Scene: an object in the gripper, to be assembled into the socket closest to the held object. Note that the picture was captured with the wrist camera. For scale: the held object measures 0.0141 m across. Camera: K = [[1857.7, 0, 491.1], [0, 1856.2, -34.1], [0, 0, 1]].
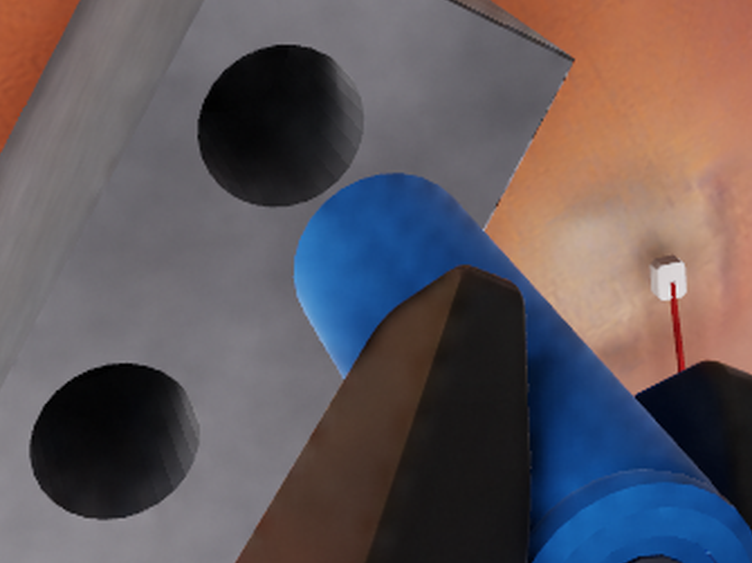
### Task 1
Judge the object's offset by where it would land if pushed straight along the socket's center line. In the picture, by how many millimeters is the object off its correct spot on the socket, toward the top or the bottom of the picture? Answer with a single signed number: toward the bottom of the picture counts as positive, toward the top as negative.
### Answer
+2.8 mm
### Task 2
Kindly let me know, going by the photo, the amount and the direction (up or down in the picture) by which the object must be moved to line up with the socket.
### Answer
Up, 2.8 mm
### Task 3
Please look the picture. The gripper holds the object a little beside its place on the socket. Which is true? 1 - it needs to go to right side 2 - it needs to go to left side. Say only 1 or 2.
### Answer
2
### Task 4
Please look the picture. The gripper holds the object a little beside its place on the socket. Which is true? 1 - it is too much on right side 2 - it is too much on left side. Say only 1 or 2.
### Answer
1
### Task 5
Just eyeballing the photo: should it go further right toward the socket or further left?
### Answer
It should go further left.
